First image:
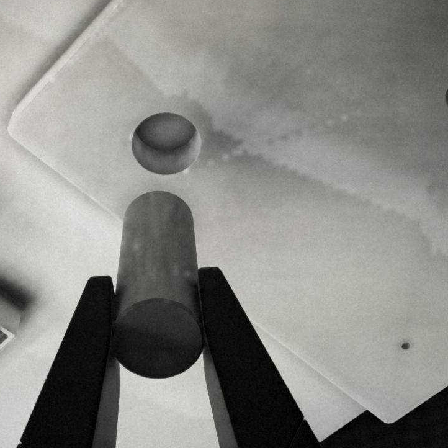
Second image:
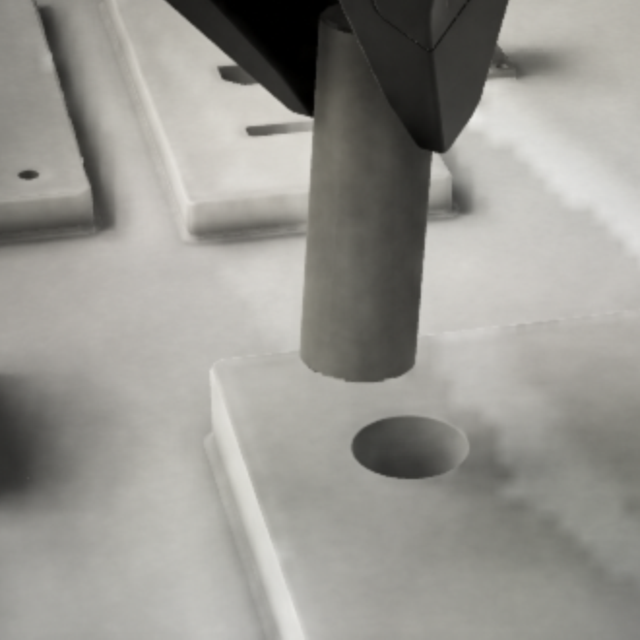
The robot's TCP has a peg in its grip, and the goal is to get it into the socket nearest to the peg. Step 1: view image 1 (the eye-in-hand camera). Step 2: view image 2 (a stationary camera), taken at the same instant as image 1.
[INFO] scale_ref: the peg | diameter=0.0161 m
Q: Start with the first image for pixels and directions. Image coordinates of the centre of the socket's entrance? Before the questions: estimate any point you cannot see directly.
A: [166, 144]

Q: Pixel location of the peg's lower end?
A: [158, 222]

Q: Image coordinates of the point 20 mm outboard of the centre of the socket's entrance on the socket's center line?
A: [167, 183]

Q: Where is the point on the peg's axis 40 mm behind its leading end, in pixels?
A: [157, 313]

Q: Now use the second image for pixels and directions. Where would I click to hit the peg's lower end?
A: [357, 359]

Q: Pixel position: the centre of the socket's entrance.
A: [410, 446]

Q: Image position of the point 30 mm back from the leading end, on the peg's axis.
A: [371, 155]

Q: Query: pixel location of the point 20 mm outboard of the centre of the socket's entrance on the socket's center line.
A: [411, 327]

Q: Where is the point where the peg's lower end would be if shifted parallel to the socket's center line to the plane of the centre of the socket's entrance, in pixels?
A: [357, 475]

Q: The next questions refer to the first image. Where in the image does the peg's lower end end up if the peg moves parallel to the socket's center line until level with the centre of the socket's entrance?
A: [158, 182]

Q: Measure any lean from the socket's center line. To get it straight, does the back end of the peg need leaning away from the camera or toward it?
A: Away from the camera

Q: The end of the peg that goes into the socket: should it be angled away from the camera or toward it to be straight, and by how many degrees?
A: Toward the camera, 8°

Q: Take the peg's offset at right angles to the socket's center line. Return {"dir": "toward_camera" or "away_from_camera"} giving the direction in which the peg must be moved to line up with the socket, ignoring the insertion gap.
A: {"dir": "toward_camera"}

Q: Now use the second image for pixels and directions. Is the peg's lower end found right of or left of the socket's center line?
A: Left

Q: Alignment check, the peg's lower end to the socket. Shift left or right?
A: Right
